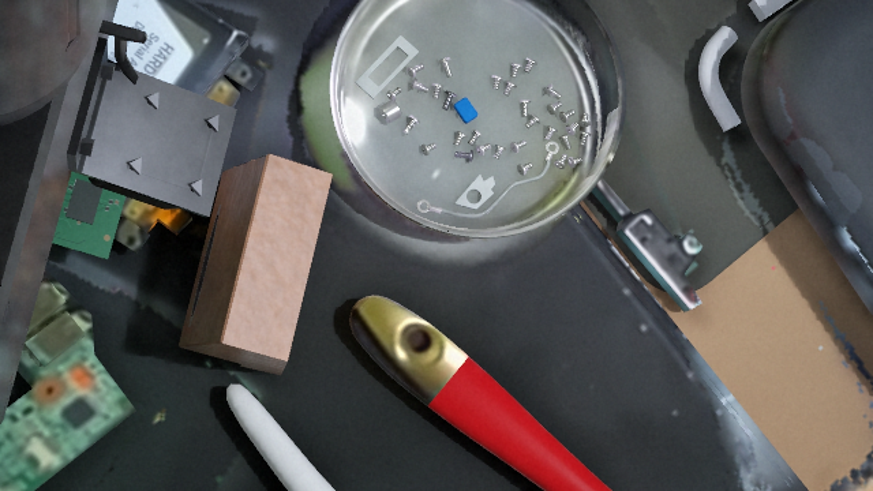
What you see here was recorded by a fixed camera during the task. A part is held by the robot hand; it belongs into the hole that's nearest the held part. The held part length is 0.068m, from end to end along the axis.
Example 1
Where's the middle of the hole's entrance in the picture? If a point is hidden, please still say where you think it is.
(205, 265)
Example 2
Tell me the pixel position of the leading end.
(121, 210)
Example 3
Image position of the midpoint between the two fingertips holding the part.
(13, 176)
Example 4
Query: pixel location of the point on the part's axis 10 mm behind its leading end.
(88, 199)
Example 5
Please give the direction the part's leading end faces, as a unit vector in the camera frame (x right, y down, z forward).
[0.91, 0.29, 0.31]
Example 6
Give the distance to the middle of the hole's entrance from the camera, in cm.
50.2 cm
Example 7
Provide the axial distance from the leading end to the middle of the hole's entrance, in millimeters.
26.8 mm
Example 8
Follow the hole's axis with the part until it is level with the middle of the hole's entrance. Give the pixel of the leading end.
(207, 236)
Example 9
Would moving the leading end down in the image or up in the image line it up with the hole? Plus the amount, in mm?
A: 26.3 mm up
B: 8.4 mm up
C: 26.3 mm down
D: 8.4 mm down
D
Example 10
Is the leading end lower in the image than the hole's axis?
no
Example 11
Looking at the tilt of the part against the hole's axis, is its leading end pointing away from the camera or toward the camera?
toward
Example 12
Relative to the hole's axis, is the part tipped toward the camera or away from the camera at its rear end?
away
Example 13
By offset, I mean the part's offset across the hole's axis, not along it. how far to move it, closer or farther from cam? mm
closer, 6.2 mm
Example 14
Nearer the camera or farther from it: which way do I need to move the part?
Nearer the camera.
